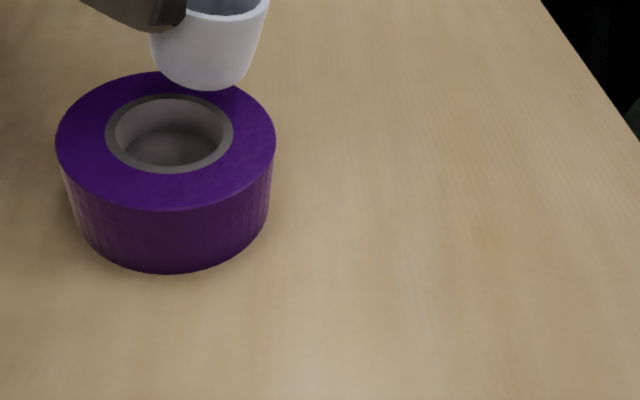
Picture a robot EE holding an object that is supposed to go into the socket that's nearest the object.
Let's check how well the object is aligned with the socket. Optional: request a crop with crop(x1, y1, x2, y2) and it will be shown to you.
crop(70, 0, 320, 250)
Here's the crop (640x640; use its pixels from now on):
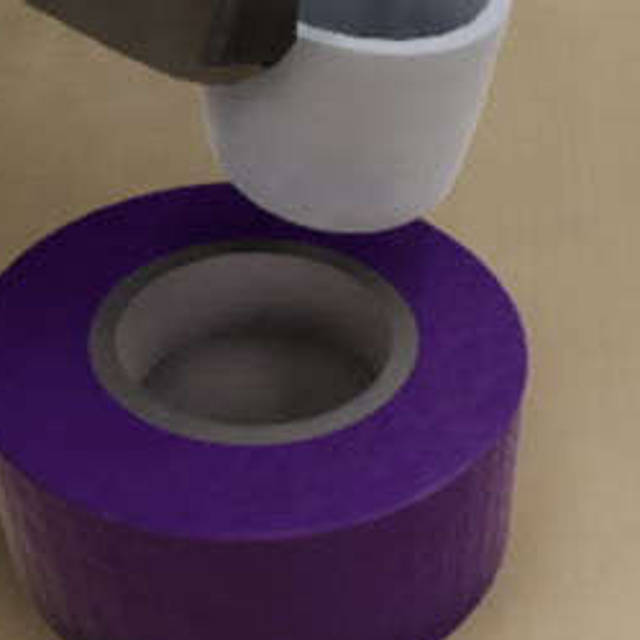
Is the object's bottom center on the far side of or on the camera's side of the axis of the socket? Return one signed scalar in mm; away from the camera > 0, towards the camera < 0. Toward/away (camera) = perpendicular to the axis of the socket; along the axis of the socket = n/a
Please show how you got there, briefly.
Bottom at (334, 159), socket at (258, 333)
Gap along the axis ≈ 15.5 mm
Pushed straight in, it lands at (336, 278)
Its miss has a component of 55.3 px away from the camera
Scale that way ≈ 5.77 px/mm
Offset = 55.3 / 5.77 = 9.6 mm
So: 9.6
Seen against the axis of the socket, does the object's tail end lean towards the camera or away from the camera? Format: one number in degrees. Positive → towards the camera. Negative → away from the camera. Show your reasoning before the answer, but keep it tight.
If it were straight, the object would be seen about 57° from end-on
It's seen about 53° from end-on
Its tail end leans 57 - 53 = 4° towards the camera, so its bottom points away from the camera
So: 4
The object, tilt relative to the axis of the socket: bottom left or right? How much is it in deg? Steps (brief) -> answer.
Bottom at (334, 159)
10 mm back along its center line: (343, 77)
If it were straight, that would be at (332, 71)
The difference has a component of 10.2 px right
At about 10.33 px/mm, that's 10.2 / 10.33 = 1.0 mm
Its tail end leans asin(1.0 / 10) = 6° that way, so its bottom points left
So: left, 6 degrees
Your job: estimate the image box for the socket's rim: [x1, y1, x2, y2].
[116, 252, 392, 426]
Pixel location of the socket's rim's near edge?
(259, 426)
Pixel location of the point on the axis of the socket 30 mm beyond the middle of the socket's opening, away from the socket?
(238, 77)
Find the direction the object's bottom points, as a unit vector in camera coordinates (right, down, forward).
[-0.26, 0.61, 0.75]
